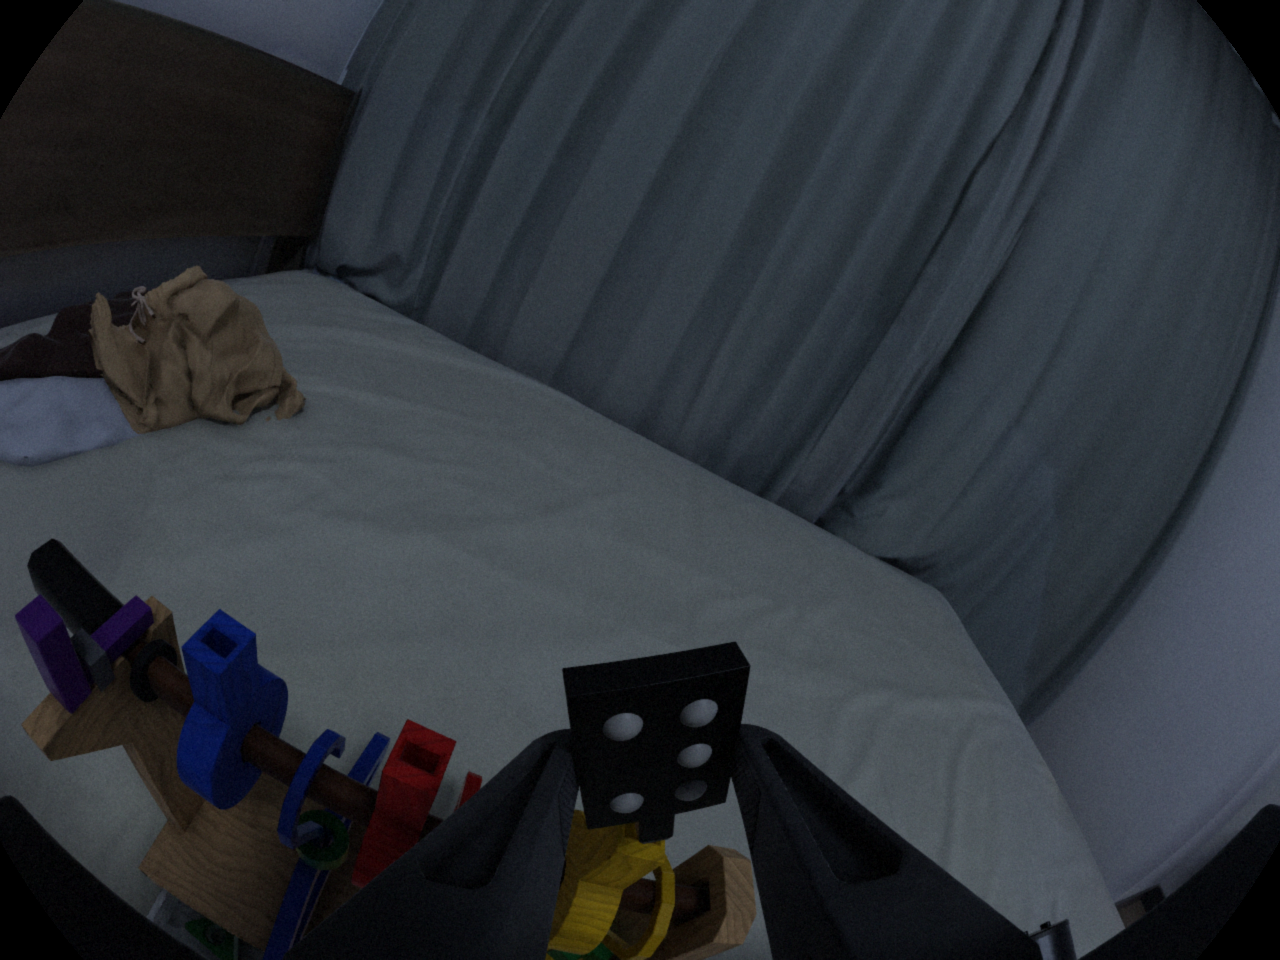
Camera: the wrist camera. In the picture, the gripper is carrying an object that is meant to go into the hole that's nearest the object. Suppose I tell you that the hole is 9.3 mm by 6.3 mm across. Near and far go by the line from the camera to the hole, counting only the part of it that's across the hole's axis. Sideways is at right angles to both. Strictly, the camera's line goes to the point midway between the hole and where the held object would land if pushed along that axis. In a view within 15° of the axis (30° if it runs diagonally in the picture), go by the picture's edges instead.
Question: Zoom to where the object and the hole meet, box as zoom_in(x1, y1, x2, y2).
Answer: zoom_in(520, 710, 760, 950)
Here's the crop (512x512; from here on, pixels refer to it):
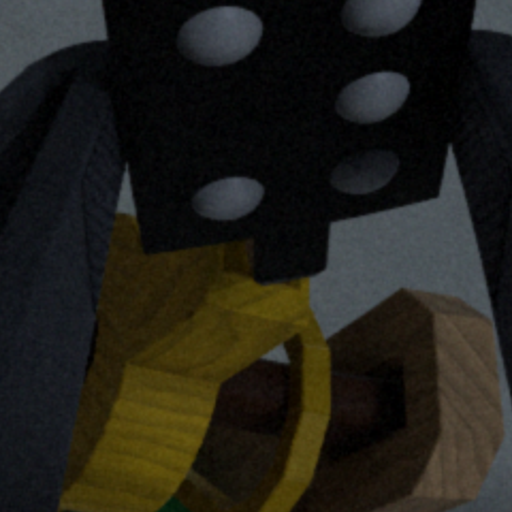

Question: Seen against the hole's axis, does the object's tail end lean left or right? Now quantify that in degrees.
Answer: left, 21°

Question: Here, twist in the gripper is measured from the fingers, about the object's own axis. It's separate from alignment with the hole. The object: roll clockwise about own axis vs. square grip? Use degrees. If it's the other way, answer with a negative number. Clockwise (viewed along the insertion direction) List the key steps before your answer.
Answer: Across its leading end, its midline runs from (254, 276) to (316, 264)
Square in the fingers, that would run from (253, 270) to (317, 270)
So it's rolled about 13° counterclockwise
Answer: -13

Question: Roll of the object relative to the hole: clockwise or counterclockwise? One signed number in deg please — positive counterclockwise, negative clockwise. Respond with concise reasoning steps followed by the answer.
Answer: Across its leading end, its midline runs from (254, 276) to (316, 264)
Matched to the hole, that would run from (253, 270) to (317, 270)
So it's rolled about 14° counterclockwise
Answer: 14

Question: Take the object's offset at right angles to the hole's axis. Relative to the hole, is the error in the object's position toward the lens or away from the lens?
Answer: Toward the lens

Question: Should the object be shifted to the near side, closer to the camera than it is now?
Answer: No

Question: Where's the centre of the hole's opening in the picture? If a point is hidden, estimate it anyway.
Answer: (261, 254)

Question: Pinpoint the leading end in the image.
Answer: (285, 270)

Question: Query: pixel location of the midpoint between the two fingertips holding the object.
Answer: (289, 92)

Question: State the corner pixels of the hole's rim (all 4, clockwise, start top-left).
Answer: (226, 222), (297, 240), (296, 286), (223, 269)

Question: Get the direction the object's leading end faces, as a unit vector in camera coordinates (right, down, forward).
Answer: [0.01, 0.93, 0.36]

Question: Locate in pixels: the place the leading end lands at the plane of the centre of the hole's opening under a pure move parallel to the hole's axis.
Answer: (230, 313)
